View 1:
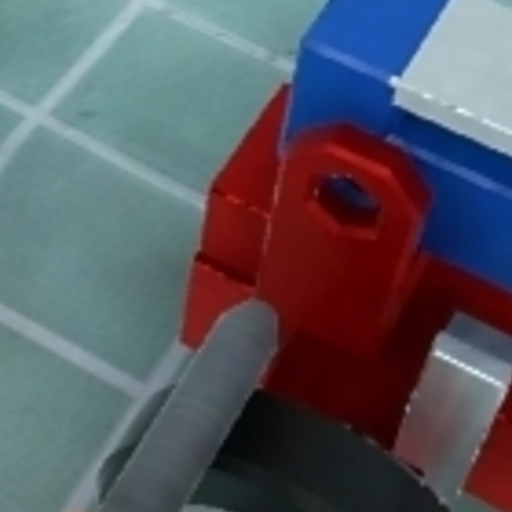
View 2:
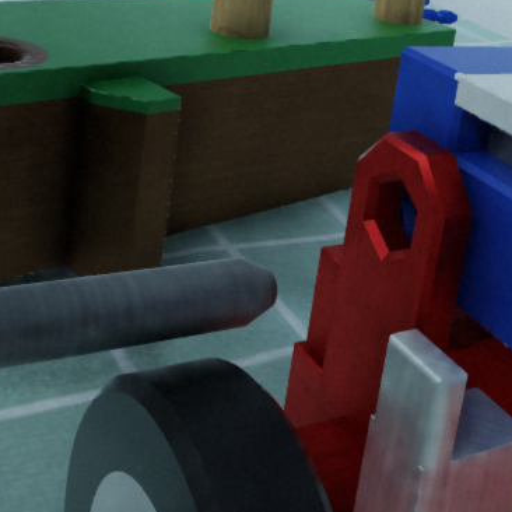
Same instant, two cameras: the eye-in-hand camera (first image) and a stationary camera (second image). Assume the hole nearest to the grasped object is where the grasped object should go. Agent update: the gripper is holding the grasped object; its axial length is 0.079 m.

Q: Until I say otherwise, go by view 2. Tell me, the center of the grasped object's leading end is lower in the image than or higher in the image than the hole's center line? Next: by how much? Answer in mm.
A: lower, 6 mm
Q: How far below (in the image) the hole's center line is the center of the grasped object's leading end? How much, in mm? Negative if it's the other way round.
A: 6
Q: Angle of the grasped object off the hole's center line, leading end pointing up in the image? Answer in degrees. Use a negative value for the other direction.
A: 0
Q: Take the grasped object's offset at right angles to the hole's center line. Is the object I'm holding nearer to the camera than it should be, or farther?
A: It's farther than it should be.
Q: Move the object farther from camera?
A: No
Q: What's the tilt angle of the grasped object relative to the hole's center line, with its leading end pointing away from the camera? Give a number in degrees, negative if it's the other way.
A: 1
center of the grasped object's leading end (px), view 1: (261, 311)
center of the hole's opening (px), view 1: (343, 207)
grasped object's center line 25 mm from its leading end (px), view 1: (166, 466)
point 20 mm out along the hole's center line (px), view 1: (273, 322)
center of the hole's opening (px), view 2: (389, 216)
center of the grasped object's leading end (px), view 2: (269, 287)
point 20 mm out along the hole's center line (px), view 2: (240, 234)
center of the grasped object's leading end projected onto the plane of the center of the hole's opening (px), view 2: (361, 272)
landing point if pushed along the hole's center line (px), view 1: (306, 239)
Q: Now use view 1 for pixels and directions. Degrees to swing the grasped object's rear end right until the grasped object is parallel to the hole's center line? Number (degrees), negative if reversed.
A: -1
